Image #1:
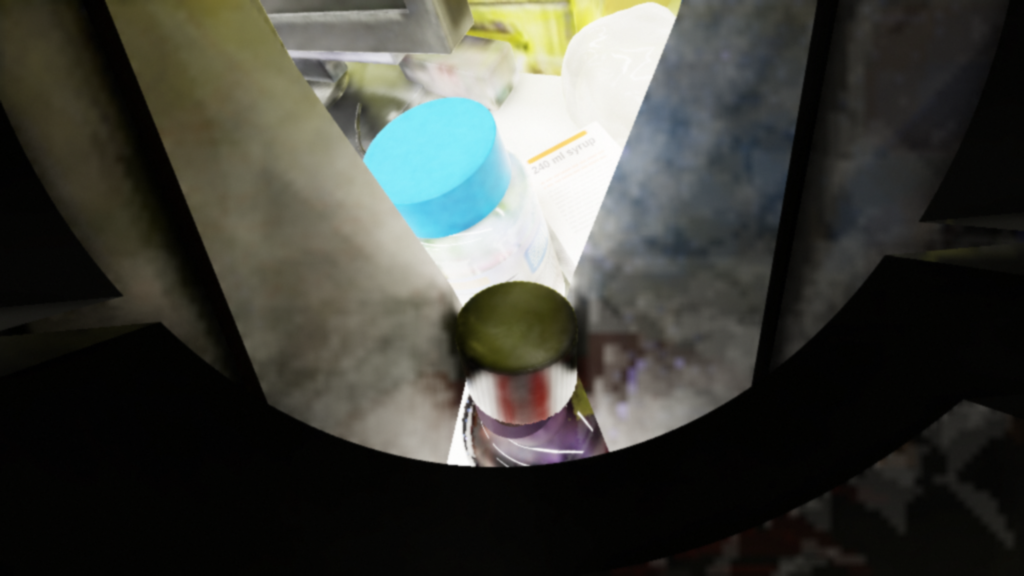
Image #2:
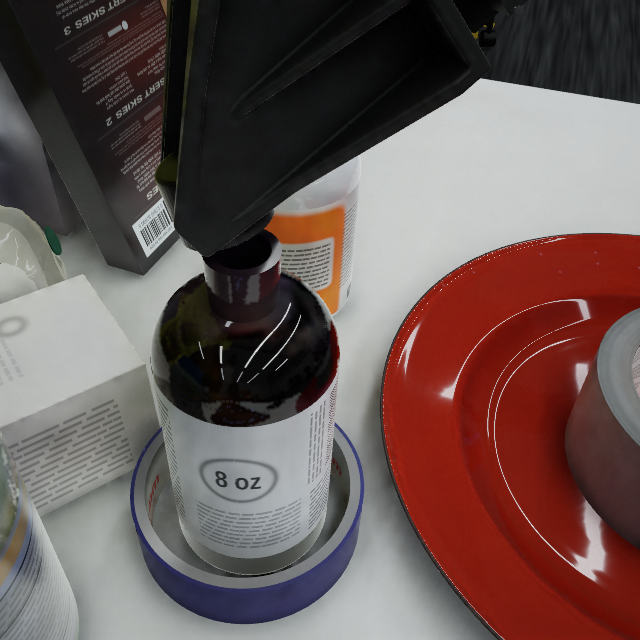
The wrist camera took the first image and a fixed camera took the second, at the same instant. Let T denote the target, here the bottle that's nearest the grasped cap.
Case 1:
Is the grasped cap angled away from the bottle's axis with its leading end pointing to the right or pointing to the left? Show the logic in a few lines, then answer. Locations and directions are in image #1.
Leading end at x=521, y=374
20 mm back along its center line: x=516, y=320
If it were straight, that would be at x=497, y=345
The difference has a component of 17.0 px to the right
At about 4.62 px/mm, that's 17.0 / 4.62 = 3.7 mm
Its back end leans asin(3.7 / 20) = 11° that way, so its leading end points to the left
=> left

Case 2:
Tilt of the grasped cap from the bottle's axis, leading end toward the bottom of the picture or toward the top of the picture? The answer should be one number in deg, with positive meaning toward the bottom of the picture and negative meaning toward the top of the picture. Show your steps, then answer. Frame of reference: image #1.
Leading end at x=521, y=374
20 mm back along its center line: x=516, y=320
If it were straight, that would be at x=497, y=345
The difference has a component of 24.4 px toward the top of the picture
At about 4.42 px/mm, that's 24.4 / 4.42 = 5.5 mm
Its back end leans asin(5.5 / 20) = 16° that way, so its leading end points toward the bottom of the picture
=> 16

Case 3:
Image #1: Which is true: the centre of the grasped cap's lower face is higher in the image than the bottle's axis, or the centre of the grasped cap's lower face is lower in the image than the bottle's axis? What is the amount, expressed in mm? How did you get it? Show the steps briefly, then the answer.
Leading end at x=521, y=374, bottle at x=515, y=394
Gap along the axis ≈ 6.7 mm
Pushed straight on, it lands at x=527, y=381
Its miss has a component of 11.2 px toward the top of the picture
Scale that way ≈ 3.82 px/mm
Offset = 11.2 / 3.82 = 2.9 mm
=> higher, 2.9 mm

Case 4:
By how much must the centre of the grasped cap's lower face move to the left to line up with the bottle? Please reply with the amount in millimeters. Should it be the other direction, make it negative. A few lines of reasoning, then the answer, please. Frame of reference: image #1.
Leading end at x=521, y=374, bottle at x=515, y=394
Gap along the axis ≈ 6.7 mm
Pushed straight on, it lands at x=527, y=381
Its miss has a component of 12.6 px to the right
Scale that way ≈ 3.74 px/mm
Offset = 12.6 / 3.74 = 3.4 mm
=> 3.4

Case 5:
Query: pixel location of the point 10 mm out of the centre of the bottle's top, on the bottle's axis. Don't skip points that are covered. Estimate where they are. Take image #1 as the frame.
x=504, y=383

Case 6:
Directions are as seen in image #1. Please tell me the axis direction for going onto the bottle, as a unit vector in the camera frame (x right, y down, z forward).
[0.27, 0.48, 0.84]

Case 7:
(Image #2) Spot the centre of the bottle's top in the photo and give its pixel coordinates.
x=241, y=249

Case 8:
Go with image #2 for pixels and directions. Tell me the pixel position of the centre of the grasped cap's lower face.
x=228, y=223

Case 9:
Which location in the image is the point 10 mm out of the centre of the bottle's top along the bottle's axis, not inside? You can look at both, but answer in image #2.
x=240, y=220

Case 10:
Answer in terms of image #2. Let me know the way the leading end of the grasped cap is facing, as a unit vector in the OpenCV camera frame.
[0.28, 0.76, 0.58]

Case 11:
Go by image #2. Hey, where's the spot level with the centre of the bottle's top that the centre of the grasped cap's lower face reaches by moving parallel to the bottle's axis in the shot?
x=229, y=243

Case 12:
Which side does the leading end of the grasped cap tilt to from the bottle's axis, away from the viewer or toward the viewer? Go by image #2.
toward

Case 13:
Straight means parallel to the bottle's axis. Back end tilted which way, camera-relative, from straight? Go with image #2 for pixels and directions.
Away from the camera.

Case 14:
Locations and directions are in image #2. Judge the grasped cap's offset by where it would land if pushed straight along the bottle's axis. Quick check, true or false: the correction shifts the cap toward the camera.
True

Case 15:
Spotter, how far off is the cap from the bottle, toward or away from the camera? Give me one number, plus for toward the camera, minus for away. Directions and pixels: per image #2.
-3.0 mm
